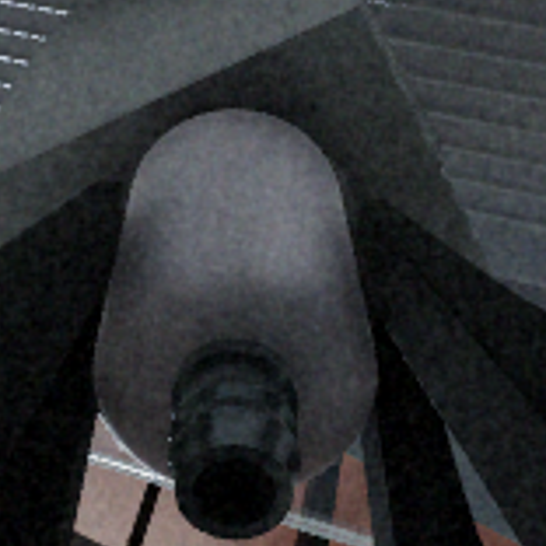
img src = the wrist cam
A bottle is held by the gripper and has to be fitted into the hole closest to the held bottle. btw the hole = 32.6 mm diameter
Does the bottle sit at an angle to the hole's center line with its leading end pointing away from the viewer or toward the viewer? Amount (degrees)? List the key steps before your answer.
Leading end at (235, 200)
50 mm back along its center line: (234, 488)
If it were straight, that would be at (239, 493)
The difference has a component of 4.7 px toward the viewer
At about 8.75 px/mm, that's 4.7 / 8.75 = 0.5 mm
Its rear end leans asin(0.5 / 50) = 1° that way, so its leading end points away from the viewer
So: away, 1°
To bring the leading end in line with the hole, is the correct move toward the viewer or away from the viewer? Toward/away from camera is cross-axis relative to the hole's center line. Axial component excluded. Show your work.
Leading end at (235, 200), hole at (246, 222)
Gap along the axis ≈ 1.2 mm
Pushed straight in, it lands at (235, 196)
Its miss has a component of 26.2 px toward the viewer
Scale that way ≈ 5.97 px/mm
Offset = 26.2 / 5.97 = 4.4 mm
So: away
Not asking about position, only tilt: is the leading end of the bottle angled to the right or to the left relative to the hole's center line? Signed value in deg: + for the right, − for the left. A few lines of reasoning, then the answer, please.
Leading end at (235, 200)
50 mm back along its center line: (234, 488)
If it were straight, that would be at (239, 493)
The difference has a component of 4.8 px to the left
At about 10.98 px/mm, that's 4.8 / 10.98 = 0.4 mm
Its rear end leans asin(0.4 / 50) = 0° that way
So: 0
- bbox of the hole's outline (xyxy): [138, 123, 355, 314]
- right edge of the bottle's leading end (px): (338, 199)
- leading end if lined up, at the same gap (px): (246, 226)
